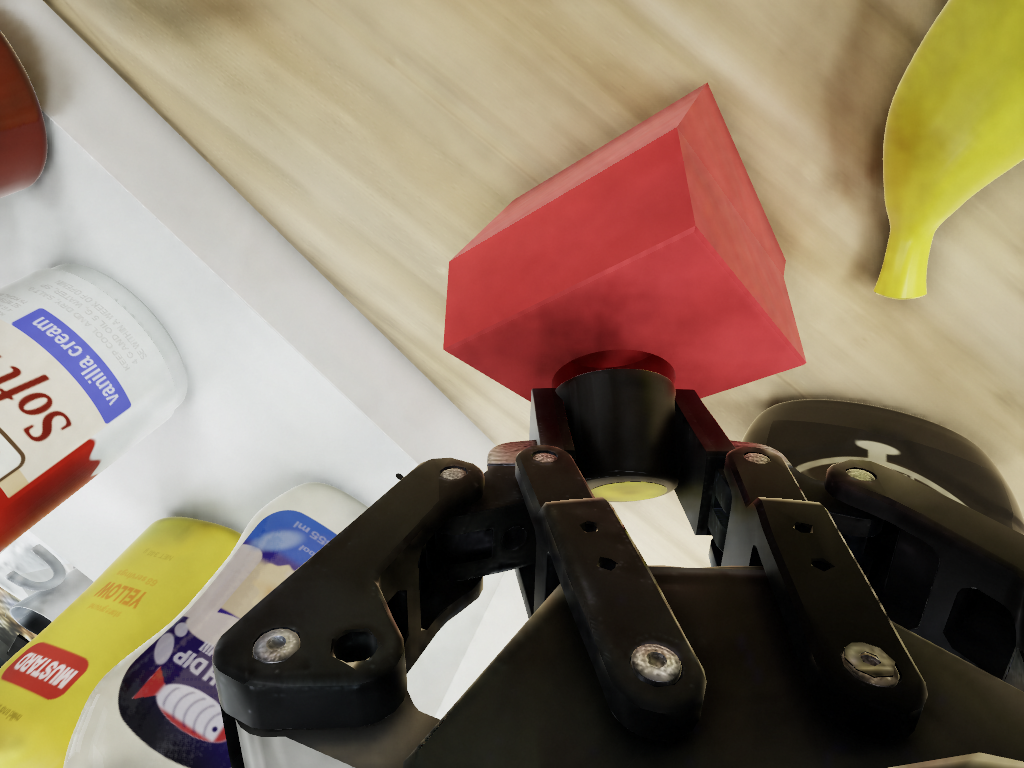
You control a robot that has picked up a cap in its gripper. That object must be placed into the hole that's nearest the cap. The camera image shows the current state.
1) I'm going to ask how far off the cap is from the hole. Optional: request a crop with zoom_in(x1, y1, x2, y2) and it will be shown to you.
zoom_in(450, 250, 770, 570)
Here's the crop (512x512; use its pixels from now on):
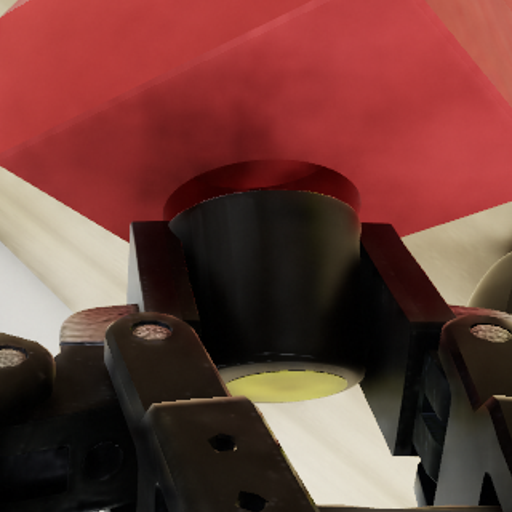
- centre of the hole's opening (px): (260, 213)
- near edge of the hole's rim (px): (256, 160)
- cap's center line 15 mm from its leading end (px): (267, 315)
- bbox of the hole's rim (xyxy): [163, 159, 361, 258]
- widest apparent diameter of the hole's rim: 199 px
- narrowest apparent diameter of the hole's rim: 98 px
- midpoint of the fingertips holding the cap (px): (255, 276)
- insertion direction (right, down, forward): [0.00, -0.86, 0.50]
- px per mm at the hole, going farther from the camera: 2.8
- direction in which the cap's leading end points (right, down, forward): [-0.01, -0.91, 0.40]
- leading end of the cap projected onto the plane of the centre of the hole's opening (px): (257, 187)
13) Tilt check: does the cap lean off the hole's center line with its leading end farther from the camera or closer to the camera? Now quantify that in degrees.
6.3° closer
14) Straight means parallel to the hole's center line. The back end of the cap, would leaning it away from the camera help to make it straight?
No
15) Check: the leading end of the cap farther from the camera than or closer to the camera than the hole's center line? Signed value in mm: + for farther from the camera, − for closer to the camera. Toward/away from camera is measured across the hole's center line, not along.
-9
